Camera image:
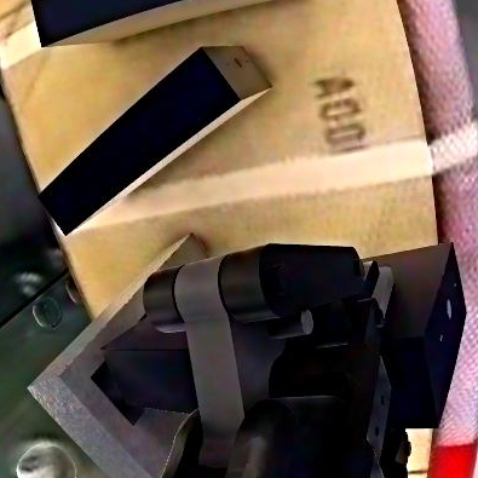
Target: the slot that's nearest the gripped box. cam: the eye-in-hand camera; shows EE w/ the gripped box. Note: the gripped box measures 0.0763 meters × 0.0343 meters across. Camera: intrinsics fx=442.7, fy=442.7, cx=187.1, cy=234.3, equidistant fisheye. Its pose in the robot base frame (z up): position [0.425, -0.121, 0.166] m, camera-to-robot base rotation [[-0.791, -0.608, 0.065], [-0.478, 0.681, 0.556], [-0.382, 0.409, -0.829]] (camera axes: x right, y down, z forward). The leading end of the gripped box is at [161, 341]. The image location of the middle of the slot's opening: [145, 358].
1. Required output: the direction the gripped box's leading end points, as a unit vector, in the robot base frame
[0.49, 0.84, -0.22]

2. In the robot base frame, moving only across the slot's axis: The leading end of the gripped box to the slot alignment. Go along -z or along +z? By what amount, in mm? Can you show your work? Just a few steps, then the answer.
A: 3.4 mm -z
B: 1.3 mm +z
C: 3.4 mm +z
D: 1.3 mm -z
Move down in the image ≈ 5.4 mm, along [-0.87, 0.30, 0.39]
Move farther from the camera ≈ -1.4 mm, along [-0.36, 0.13, -0.92]
z: 5.4 × 0.39 + -1.4 × -0.92 = 3.4 mm
Final answer: C

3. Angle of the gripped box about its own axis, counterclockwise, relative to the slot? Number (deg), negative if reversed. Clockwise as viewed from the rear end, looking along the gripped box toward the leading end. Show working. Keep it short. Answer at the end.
Across its leading end, its midline runs from [149, 314] to [172, 367]
Matched to the slot, that would run from [146, 317] to [175, 365]
So it's rolled about 9° clockwise
Final answer: -9

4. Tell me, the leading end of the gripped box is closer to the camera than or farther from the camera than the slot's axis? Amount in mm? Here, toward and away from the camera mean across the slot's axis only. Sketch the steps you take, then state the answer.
Leading end at [161, 341], slot at [145, 358]
Gap along the axis ≈ 15.0 mm
Pushed straight in, it lands at [143, 349]
Its miss has a component of 1.7 px farther from the camera
Scale that way ≈ 1.22 px/mm
Offset = 1.7 / 1.22 = 1.4 mm
Final answer: Farther, 1.4 mm

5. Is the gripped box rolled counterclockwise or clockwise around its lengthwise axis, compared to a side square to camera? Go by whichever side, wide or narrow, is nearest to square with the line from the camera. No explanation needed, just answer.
Counterclockwise

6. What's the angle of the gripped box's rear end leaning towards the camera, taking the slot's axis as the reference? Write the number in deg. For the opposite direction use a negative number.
8

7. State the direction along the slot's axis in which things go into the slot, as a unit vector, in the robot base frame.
[0.33, 0.94, 0.00]

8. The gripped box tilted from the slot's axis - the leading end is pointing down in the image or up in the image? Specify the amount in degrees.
Up, 15°

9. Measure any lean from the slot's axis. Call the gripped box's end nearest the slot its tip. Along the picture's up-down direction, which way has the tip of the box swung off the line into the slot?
Upward

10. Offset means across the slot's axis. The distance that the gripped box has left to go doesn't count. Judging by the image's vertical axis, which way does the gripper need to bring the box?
Down

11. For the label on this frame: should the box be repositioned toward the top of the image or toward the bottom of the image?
Bottom

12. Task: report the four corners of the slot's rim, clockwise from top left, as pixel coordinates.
[156, 300], [189, 342], [133, 426], [90, 377]

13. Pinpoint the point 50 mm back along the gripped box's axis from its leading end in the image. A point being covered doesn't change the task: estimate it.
[230, 339]

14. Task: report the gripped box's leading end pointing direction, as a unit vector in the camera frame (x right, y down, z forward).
[-0.71, 0.19, 0.68]

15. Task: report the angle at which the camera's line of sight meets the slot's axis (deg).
45°

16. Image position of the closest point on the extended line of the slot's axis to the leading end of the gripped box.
[163, 351]

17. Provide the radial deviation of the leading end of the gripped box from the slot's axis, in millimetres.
5.6 mm
